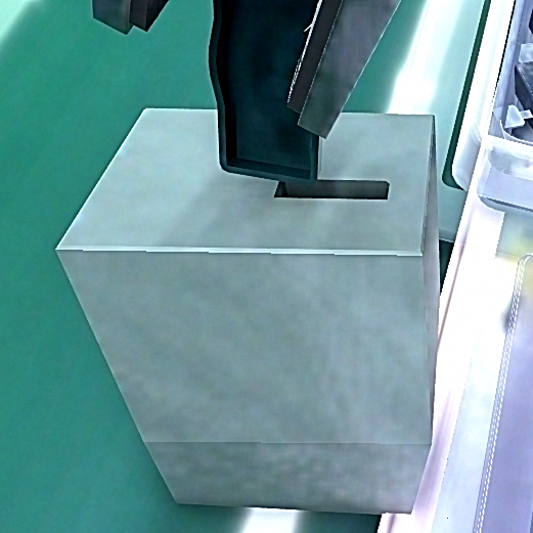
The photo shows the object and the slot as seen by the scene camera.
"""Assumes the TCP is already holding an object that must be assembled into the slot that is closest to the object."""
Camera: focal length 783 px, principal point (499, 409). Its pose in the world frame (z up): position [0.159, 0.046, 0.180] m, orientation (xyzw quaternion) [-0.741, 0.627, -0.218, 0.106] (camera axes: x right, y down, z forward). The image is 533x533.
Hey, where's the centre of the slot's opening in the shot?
(332, 189)
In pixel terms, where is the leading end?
(271, 173)
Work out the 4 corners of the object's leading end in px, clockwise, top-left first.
(226, 159), (321, 175), (316, 187), (219, 171)
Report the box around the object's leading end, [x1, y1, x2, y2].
[219, 159, 321, 187]
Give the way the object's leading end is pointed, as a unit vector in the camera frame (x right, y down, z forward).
[-0.19, 0.75, 0.63]
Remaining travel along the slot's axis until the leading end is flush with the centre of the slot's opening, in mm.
4 mm
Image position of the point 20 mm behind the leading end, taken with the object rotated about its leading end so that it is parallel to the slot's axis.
(246, 46)
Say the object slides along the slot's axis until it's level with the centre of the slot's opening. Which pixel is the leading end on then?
(275, 194)
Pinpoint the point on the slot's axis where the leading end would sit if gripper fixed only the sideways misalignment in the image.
(330, 168)
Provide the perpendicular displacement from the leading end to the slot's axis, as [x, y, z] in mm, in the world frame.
[2.9, -8.8, 0.9]
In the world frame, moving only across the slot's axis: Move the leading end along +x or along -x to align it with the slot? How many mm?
+x, 3 mm
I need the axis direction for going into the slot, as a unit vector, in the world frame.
[-0.28, -0.19, -0.94]
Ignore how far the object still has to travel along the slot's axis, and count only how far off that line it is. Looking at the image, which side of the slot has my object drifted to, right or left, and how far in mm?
Left, 9 mm
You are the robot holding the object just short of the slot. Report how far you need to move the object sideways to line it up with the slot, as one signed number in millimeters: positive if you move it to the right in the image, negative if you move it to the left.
+9 mm
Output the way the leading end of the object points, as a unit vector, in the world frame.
[-0.40, -0.04, -0.92]
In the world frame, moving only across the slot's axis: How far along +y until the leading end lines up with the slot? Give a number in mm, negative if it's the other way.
-9
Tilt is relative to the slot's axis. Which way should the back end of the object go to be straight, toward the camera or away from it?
Toward the camera, by 4°.
